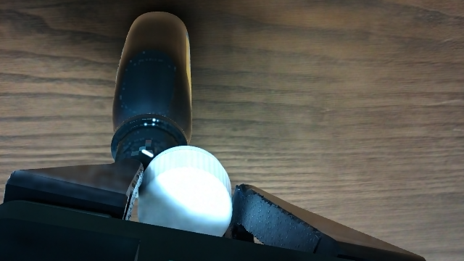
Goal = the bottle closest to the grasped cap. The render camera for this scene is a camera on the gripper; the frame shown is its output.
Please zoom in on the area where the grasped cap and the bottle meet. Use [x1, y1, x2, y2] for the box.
[60, 1, 320, 261]
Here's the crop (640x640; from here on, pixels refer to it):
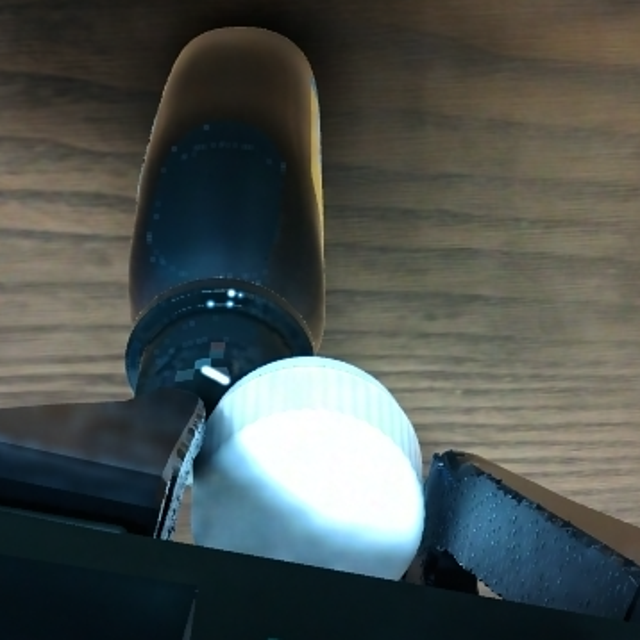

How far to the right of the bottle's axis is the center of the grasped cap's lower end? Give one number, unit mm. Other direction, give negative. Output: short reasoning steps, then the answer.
Leading end at (308, 451), bottle at (214, 426)
Gap along the axis ≈ 7.9 mm
Pushed straight on, it lands at (308, 417)
Its miss has a component of 93.4 px to the right
Scale that way ≈ 6.93 px/mm
Offset = 93.4 / 6.93 = 13.5 mm
Final answer: +13.5

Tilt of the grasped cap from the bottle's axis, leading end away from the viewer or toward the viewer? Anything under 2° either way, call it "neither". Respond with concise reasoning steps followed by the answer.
Leading end at (308, 451)
20 mm back along its center line: (308, 518)
If it were straight, that would be at (307, 551)
The difference has a component of 29.0 px toward the viewer
At about 5.96 px/mm, that's 29.0 / 5.96 = 4.9 mm
Its tail end leans asin(4.9 / 20) = 14° that way, so its leading end points away from the viewer
Final answer: Away

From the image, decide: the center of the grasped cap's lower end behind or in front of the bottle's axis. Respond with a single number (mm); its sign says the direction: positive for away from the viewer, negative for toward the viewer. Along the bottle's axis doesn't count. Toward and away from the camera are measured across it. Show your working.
Leading end at (308, 451), bottle at (214, 426)
Gap along the axis ≈ 7.9 mm
Pushed straight on, it lands at (308, 417)
Its miss has a component of 13.6 px toward the viewer
Scale that way ≈ 5.47 px/mm
Offset = 13.6 / 5.47 = 2.5 mm
Final answer: -2.5

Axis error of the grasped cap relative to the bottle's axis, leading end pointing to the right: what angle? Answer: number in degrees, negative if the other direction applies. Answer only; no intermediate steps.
+1

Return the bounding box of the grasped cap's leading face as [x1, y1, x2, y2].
[203, 355, 410, 543]

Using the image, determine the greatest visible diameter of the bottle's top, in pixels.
169 px

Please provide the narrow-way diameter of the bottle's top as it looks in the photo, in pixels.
130 px

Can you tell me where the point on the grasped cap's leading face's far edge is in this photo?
(301, 543)

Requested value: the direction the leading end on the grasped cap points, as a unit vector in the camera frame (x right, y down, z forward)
[-0.09, -0.32, 0.94]

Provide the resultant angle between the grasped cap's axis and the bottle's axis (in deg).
14°
